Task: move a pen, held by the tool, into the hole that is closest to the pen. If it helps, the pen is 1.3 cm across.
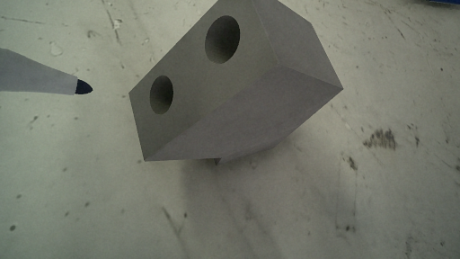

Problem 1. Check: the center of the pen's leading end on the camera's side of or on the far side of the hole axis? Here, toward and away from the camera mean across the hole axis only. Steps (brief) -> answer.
Leading end at [93, 90], hole at [160, 95]
Gap along the axis ≈ 26.7 mm
Pushed straight in, it lands at [163, 99]
Its miss has a component of 3.0 px towards the camera
Scale that way ≈ 1.54 px/mm
Offset = 3.0 / 1.54 = 1.9 mm
Final answer: camera's side

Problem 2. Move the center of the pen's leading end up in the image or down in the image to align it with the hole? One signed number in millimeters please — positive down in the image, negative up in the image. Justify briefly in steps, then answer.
Leading end at [93, 90], hole at [160, 95]
Gap along the axis ≈ 26.7 mm
Pushed straight in, it lands at [163, 99]
Its miss has a component of 4.3 px down in the image
Scale that way ≈ 2.6 px/mm
Offset = 4.3 / 2.6 = 1.7 mm
Final answer: -1.7

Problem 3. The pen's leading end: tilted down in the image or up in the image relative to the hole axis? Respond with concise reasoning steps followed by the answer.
Leading end at [93, 90]
20 mm back along its center line: [16, 73]
If it were straight, that would be at [17, 79]
The difference has a component of 6.5 px up in the image
At about 3.71 px/mm, that's 6.5 / 3.71 = 1.8 mm
Its back end leans asin(1.8 / 20) = 5° that way, so its leading end points down in the image
Final answer: down

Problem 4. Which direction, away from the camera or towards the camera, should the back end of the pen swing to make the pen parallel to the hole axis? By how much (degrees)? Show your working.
If it were straight, the pen would be seen about 67° from end-on
It's seen about 82° from end-on
Its back end leans 82 - 67 = 15° away from the camera, so its leading end points towards the camera
Final answer: towards, 15°

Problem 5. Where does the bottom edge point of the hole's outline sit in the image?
[158, 114]

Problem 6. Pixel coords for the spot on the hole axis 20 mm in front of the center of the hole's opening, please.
[111, 87]

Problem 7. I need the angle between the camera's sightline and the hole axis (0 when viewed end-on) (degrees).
55°
